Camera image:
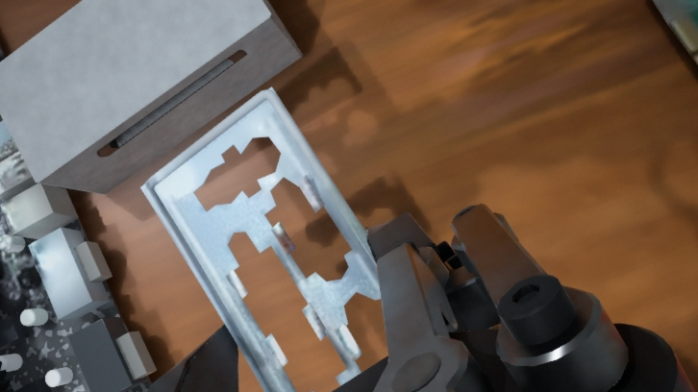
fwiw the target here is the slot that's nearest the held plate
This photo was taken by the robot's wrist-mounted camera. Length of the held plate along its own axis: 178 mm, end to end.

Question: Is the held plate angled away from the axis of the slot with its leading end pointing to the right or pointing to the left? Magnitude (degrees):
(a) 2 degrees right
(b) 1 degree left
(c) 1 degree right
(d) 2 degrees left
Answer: d
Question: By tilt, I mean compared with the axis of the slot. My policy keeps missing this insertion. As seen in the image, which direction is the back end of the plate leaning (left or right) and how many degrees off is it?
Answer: Right, 2 degrees
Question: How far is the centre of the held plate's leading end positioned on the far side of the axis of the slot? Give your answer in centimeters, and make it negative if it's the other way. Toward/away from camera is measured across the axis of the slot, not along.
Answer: -2.5
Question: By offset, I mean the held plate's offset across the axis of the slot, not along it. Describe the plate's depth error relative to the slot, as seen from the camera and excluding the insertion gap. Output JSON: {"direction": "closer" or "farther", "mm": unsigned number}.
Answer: {"direction": "closer", "mm": 25}
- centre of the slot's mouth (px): (169, 104)
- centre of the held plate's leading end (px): (202, 134)
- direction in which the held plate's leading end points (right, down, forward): [-0.55, -0.82, 0.17]
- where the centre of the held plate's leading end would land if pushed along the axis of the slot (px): (161, 65)
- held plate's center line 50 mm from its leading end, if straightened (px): (287, 277)
